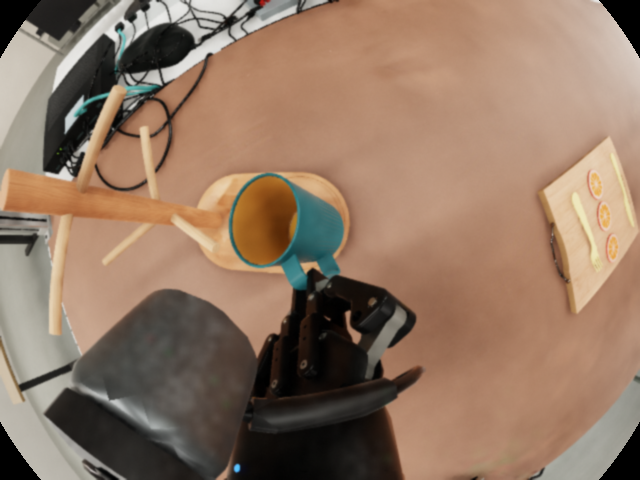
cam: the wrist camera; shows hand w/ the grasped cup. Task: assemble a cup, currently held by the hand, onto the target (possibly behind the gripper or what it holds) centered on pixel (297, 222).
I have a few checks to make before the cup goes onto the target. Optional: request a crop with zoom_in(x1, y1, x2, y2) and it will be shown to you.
zoom_in(190, 130, 400, 340)
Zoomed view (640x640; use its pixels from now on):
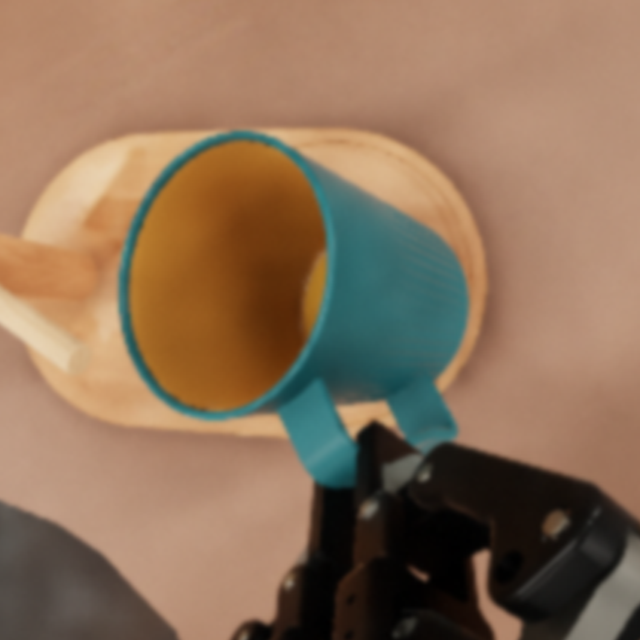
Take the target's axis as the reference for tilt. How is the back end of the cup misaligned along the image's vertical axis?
Tilted up
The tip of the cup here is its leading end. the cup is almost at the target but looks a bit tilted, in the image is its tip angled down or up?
its tip is angled down.
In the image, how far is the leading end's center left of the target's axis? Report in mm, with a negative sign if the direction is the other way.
-28.5
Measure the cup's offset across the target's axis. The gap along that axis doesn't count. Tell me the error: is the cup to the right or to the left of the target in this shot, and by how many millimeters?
To the right, 28.5 millimeters
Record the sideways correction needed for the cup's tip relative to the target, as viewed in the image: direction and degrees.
Left, 24°
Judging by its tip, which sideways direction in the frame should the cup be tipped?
Left
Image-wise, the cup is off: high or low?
Low
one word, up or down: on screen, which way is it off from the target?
down
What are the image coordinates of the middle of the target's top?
(327, 281)
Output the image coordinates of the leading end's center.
(388, 308)
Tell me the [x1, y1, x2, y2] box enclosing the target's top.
[191, 141, 472, 426]
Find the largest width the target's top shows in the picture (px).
287 px
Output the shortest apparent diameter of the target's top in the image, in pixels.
277 px
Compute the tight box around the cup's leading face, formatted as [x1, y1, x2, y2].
[314, 220, 470, 399]
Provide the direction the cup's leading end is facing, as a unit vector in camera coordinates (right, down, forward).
[0.49, 0.07, 0.87]
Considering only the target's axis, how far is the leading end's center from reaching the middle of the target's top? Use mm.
Can't tell exactly when looking along the axis: probably 9 to 42 mm. A look from the side would settle it.
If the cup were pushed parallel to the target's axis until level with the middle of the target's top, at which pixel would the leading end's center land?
(395, 311)
